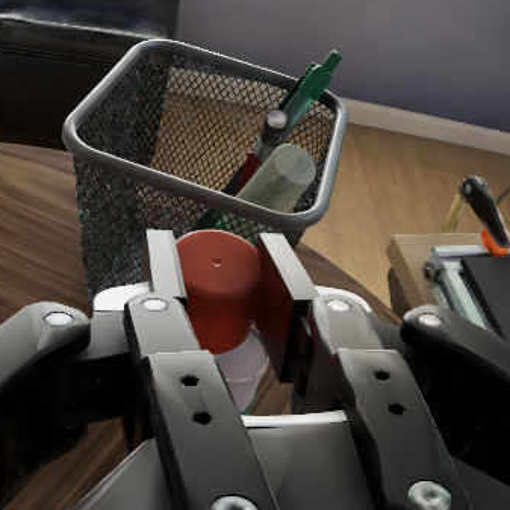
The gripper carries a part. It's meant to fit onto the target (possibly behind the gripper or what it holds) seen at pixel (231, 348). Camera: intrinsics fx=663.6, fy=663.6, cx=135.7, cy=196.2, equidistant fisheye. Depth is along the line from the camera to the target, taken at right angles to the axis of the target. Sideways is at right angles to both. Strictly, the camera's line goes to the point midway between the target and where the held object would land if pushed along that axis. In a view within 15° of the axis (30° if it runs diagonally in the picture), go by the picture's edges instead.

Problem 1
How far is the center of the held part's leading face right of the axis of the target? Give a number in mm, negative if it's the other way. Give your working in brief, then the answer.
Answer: Bottom at (204, 316), target at (231, 348)
Gap along the axis ≈ 12.2 mm
Pushed straight on, it lands at (195, 342)
Its miss has a component of 35.3 px left
Scale that way ≈ 3.47 px/mm
Offset = 35.3 / 3.47 = 10.2 mm
Answer: -10.2
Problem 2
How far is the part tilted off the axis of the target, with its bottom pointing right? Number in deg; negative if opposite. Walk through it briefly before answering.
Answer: Bottom at (204, 316)
20 mm back along its center line: (216, 266)
If it were straight, that would be at (221, 268)
The difference has a component of 5.5 px left
At about 3.96 px/mm, that's 5.5 / 3.96 = 1.4 mm
Its back end leans asin(1.4 / 20) = 4° that way, so its bottom points right
Answer: 4
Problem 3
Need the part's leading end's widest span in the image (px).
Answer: 96 px
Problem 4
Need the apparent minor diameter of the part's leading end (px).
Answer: 72 px
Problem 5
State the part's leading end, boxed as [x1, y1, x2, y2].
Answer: [156, 281, 251, 355]
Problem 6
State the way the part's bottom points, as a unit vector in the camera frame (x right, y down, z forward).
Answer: [-0.07, 0.77, 0.64]
